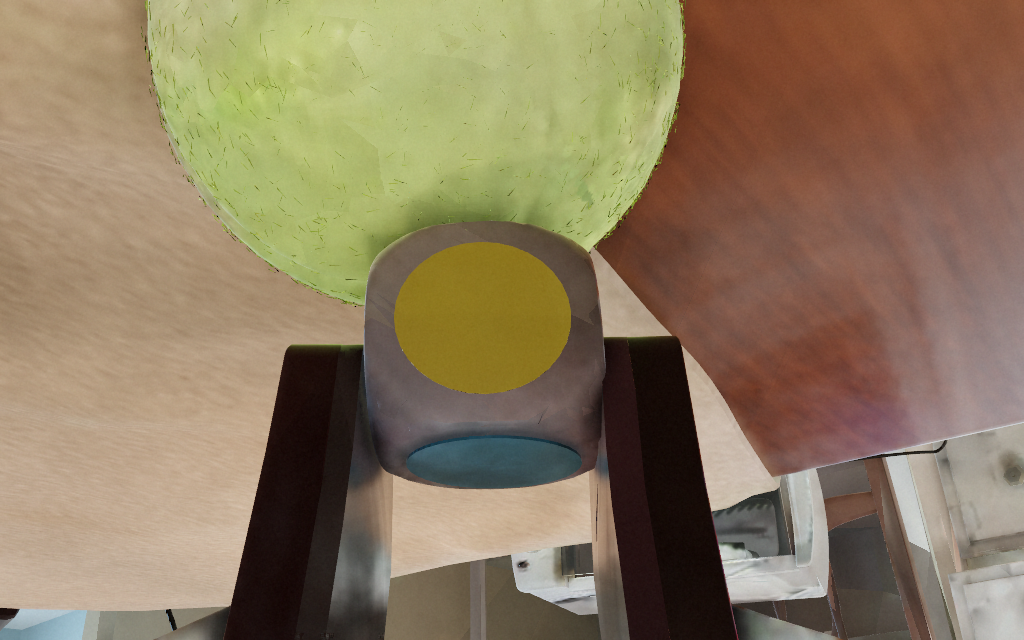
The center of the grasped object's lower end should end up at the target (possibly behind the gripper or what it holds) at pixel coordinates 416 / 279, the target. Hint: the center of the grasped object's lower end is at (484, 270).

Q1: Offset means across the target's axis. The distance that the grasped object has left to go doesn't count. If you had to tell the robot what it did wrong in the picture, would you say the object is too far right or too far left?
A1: I'd say it's too far right.
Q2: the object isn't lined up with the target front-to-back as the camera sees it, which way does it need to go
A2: back, away from the camera
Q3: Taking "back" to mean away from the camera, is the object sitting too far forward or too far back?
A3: too far forward
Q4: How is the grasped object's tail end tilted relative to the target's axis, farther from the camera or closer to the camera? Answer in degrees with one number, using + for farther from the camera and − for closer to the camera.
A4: 1
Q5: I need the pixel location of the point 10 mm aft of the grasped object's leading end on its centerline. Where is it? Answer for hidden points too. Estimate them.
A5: (485, 365)
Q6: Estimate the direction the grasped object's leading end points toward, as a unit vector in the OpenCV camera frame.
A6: [-0.03, -0.89, 0.45]
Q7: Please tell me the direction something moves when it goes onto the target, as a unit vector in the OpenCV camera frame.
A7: [-0.03, -0.88, 0.47]
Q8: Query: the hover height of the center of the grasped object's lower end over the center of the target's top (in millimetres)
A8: 5.9
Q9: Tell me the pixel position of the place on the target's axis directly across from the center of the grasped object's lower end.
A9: (415, 326)
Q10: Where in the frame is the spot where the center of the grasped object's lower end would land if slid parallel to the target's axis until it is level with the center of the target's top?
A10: (483, 219)
